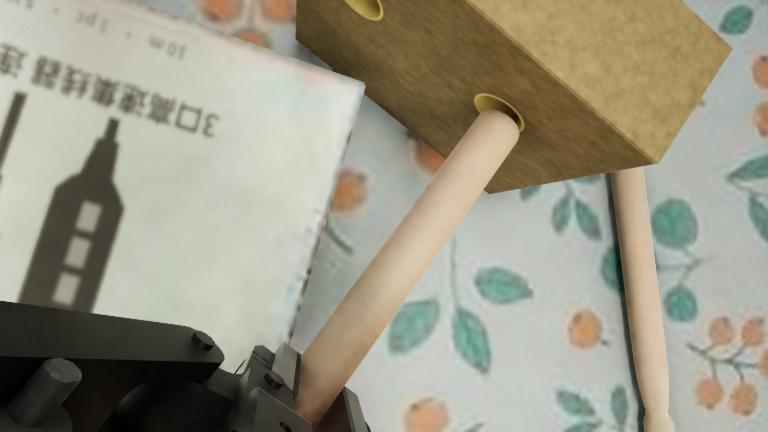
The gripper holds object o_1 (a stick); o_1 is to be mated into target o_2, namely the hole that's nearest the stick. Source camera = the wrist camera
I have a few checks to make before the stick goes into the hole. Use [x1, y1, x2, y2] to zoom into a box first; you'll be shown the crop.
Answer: [410, 60, 590, 240]
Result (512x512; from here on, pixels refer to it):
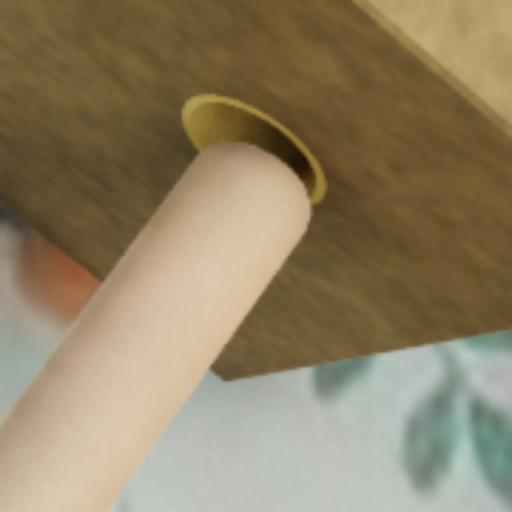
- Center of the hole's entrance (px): (252, 152)
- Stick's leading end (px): (268, 169)
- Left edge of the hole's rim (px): (192, 111)
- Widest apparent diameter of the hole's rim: 146 px
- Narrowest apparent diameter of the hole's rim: 65 px
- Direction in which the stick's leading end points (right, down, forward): [0.59, -0.78, 0.21]
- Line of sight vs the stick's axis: 61°
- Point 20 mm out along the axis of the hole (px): (163, 276)
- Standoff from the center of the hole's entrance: 2 mm
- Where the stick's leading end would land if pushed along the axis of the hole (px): (276, 158)
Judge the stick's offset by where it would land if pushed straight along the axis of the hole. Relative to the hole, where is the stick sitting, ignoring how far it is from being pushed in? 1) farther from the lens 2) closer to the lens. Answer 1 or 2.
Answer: 2
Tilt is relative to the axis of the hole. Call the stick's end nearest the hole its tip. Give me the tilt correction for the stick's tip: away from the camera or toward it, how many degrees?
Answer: Toward the camera, 4°
